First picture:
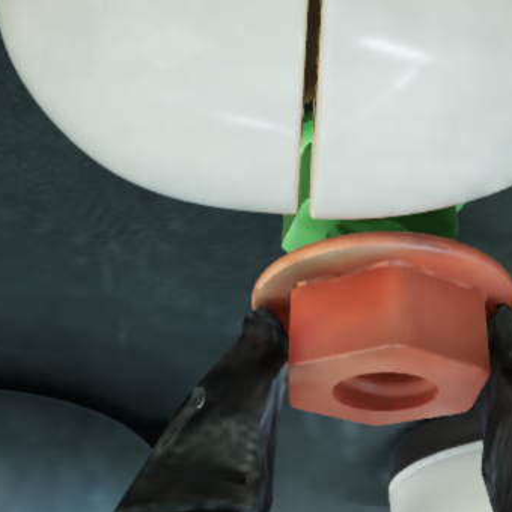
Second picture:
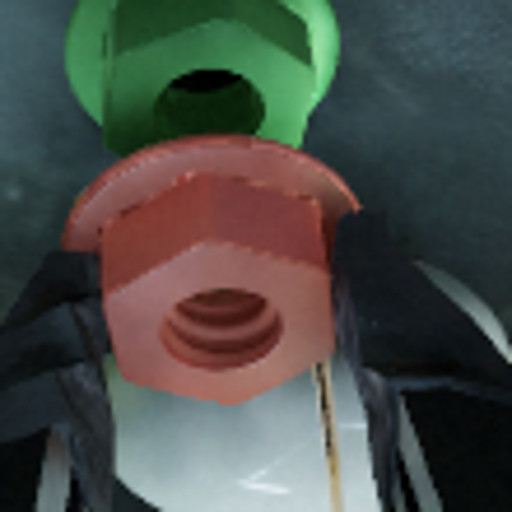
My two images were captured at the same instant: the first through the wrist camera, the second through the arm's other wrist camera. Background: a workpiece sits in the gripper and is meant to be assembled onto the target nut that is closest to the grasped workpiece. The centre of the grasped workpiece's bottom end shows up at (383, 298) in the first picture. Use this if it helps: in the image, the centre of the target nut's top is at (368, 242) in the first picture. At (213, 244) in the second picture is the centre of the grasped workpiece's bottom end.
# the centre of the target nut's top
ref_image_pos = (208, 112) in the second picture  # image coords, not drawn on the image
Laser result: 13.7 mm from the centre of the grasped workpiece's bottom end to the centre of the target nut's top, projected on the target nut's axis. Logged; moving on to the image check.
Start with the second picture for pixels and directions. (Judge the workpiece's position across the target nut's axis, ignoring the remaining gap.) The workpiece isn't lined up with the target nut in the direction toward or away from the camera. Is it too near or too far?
Too far

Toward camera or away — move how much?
8.0 mm toward the camera.

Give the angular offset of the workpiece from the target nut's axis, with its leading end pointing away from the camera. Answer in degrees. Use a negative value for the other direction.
1
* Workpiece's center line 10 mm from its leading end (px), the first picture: (384, 368)
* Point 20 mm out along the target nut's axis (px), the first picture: (368, 365)
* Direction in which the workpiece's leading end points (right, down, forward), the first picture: [0.00, -0.86, 0.51]
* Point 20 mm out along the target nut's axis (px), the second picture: (221, 233)
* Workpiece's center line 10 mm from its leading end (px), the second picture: (219, 309)
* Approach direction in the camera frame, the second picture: [-0.13, -0.58, 0.81]
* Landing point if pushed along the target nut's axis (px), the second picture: (205, 163)
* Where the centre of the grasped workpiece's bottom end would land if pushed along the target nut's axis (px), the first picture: (382, 213)
